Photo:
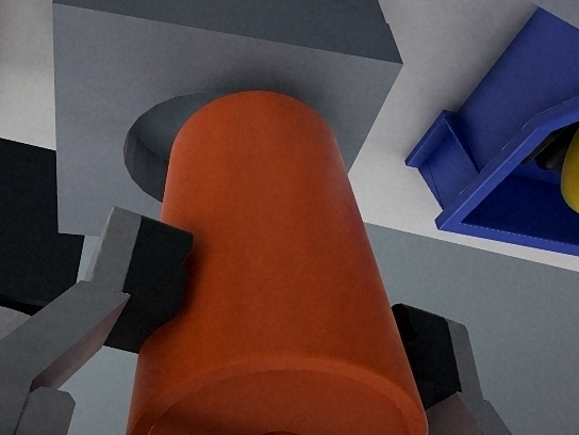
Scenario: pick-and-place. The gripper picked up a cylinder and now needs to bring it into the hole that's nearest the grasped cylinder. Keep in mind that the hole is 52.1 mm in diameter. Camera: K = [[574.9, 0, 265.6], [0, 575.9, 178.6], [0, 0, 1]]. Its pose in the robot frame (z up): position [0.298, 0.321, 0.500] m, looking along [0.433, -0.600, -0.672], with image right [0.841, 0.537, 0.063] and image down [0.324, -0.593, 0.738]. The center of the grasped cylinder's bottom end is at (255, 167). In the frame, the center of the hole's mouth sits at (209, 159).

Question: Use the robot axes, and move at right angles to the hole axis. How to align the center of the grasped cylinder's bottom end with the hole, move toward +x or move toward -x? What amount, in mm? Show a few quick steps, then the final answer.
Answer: Move to the right ≈ -13.6 mm, along [0.85, 0.52, 0.00]
Move further from the camera ≈ 9.7 mm, along [0.52, -0.85, 0.00]
x: -13.6 × 0.85 + 9.7 × 0.52 = -6.5 mm
So: -x, 6.5 mm
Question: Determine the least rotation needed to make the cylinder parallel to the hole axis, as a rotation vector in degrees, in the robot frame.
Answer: [12, 8, 0]
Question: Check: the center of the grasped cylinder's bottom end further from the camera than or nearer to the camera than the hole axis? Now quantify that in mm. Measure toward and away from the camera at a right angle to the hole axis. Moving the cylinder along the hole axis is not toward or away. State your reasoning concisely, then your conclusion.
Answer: Leading end at (255, 167), hole at (209, 159)
Gap along the axis ≈ 13.6 mm
Pushed straight in, it lands at (253, 135)
Its miss has a component of 22.7 px nearer to the camera
Scale that way ≈ 2.34 px/mm
Offset = 22.7 / 2.34 = 9.7 mm
So: Nearer, 9.7 mm
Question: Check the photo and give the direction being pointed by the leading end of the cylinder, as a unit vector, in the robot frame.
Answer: [0.14, -0.21, -0.97]
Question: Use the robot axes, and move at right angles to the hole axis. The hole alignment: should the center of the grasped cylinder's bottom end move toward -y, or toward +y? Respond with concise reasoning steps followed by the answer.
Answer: Move to the right ≈ -13.6 mm, along [0.85, 0.52, 0.00]
Move further from the camera ≈ 9.7 mm, along [0.52, -0.85, 0.00]
y: -13.6 × 0.52 + 9.7 × -0.85 = -15.3 mm
So: -y
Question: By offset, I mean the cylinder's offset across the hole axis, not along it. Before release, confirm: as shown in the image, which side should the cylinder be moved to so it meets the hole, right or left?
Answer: Left
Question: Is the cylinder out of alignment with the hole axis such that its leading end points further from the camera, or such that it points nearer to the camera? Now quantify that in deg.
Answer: Further, 15°
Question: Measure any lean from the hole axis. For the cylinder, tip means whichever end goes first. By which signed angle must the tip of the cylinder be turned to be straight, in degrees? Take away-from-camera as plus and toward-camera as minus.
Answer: -15°
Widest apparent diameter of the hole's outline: 169 px
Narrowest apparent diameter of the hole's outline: 119 px
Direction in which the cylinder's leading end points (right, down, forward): [-0.06, -0.55, 0.84]
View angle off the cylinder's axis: 32°
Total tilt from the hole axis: 15°
